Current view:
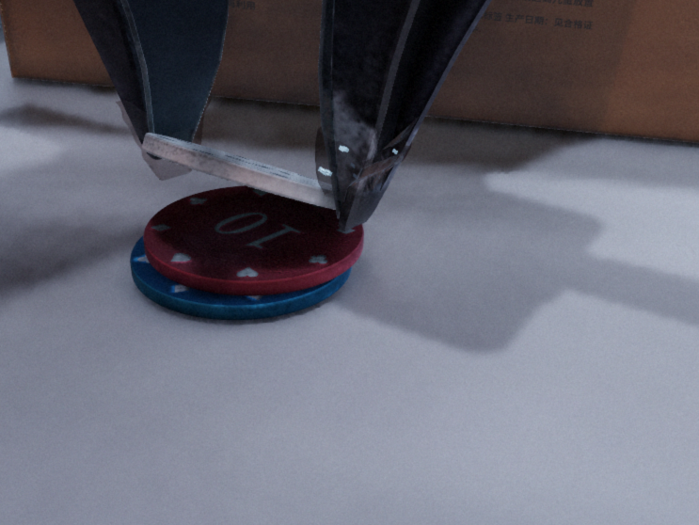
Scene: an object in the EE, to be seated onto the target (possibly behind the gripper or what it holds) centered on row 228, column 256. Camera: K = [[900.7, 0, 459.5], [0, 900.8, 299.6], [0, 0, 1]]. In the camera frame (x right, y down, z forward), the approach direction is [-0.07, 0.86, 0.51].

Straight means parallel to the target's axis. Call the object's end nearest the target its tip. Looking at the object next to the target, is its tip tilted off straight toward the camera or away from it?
Its tip is tilted off toward the camera.
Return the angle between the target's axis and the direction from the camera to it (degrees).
64
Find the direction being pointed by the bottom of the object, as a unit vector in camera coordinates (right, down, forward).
[-0.29, 0.95, 0.11]
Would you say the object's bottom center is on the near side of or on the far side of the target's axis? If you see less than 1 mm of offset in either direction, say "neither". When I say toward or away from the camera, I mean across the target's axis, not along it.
neither
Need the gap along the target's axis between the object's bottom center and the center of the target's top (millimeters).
9
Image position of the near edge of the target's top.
[258, 281]
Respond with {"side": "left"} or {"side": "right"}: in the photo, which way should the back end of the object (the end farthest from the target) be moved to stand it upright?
{"side": "left"}
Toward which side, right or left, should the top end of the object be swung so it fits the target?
left
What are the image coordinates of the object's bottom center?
[254, 181]
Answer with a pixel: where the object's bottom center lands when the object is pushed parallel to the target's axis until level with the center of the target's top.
[256, 227]
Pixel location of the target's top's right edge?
[364, 225]
